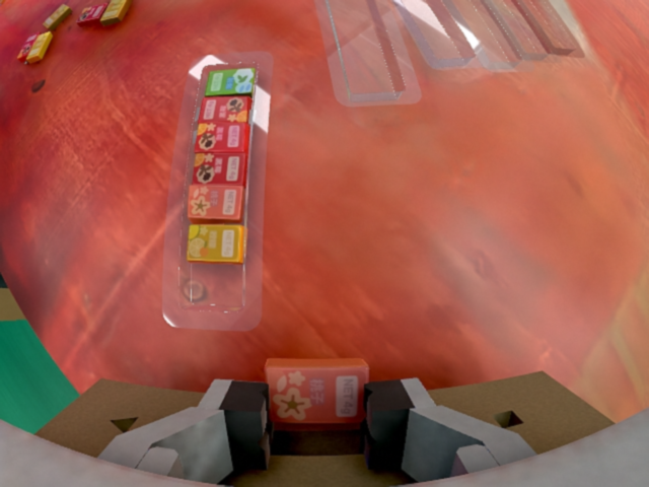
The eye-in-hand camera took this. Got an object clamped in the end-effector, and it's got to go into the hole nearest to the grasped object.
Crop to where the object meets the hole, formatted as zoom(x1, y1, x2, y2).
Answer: zoom(230, 277, 440, 487)
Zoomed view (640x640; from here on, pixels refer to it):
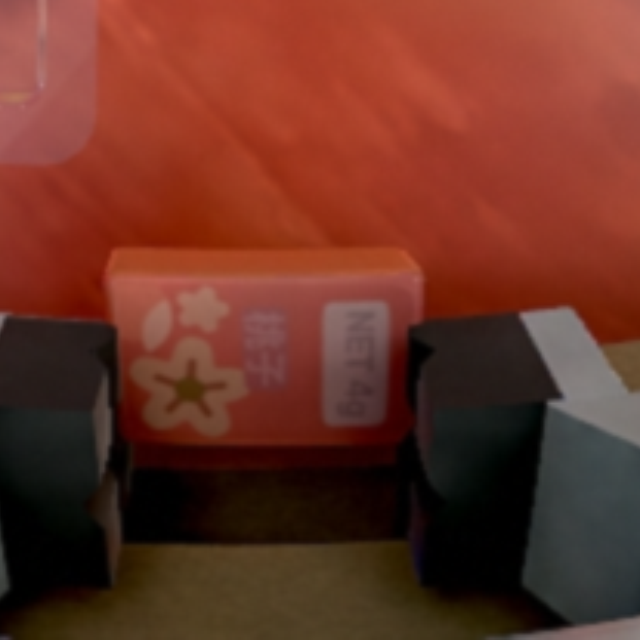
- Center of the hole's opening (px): [262, 505]
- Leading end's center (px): [263, 440]
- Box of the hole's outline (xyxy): [84, 462, 440, 541]
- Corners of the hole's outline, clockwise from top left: [101, 466], [421, 462], [440, 537], [84, 541]
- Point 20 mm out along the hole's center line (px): [258, 324]
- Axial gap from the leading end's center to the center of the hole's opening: 7.7 mm
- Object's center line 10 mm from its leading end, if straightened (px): [261, 346]
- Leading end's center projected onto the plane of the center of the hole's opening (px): [264, 504]
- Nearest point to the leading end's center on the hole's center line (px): [260, 441]

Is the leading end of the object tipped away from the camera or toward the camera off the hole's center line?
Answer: Toward

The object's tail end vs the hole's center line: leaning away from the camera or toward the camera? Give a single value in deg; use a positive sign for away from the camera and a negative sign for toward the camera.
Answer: 5

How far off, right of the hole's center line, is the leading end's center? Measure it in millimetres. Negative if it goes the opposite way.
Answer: 0.2
